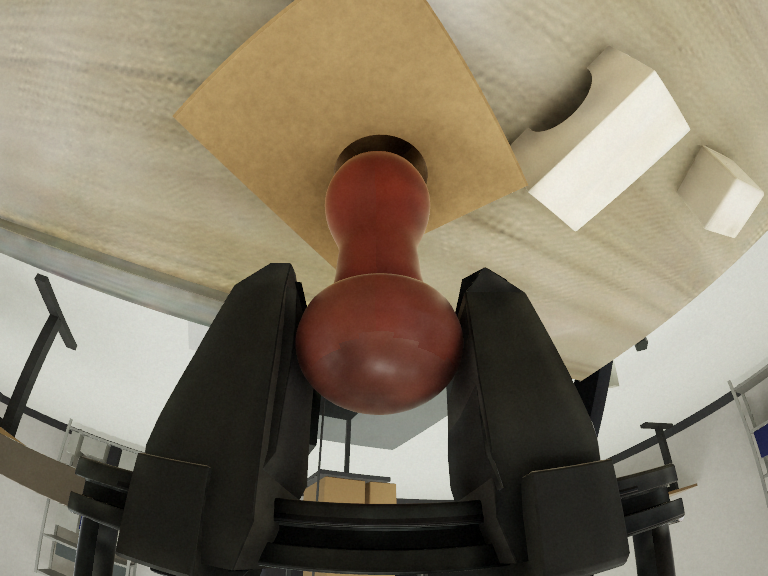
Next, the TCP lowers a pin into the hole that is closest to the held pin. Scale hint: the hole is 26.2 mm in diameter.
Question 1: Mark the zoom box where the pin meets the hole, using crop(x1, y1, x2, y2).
crop(140, 90, 530, 480)
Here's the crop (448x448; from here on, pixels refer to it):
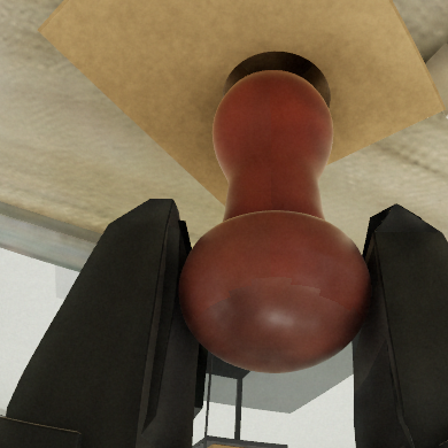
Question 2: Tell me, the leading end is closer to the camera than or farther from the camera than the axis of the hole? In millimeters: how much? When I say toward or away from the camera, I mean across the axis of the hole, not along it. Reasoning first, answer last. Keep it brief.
Leading end at [272, 114], hole at [276, 99]
Gap along the axis ≈ 9.1 mm
Pushed straight in, it lands at [273, 93]
Its miss has a component of 6.0 px closer to the camera
Scale that way ≈ 3.51 px/mm
Offset = 6.0 / 3.51 = 1.7 mm
Answer: 1.7 mm closer
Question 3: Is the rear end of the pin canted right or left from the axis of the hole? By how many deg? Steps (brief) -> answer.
Leading end at [272, 114]
50 mm back along its center line: [275, 311]
If it were straight, that would be at [268, 313]
The difference has a component of 6.6 px right
At about 7.07 px/mm, that's 6.6 / 7.07 = 0.9 mm
Its rear end leans asin(0.9 / 50) = 1° that way, so its leading end points left
Answer: 1 deg right
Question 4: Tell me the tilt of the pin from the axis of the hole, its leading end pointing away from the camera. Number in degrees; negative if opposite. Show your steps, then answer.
If it were straight, the pin would be seen about 33° from end-on
It's seen about 33° from end-on
Its rear end leans 33 - 33 = 0°
Answer: 0
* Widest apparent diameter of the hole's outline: 108 px
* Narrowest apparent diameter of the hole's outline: 90 px
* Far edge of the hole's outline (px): [275, 142]
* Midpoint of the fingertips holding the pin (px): [275, 242]
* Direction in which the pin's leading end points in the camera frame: [-0.02, -0.74, 0.67]
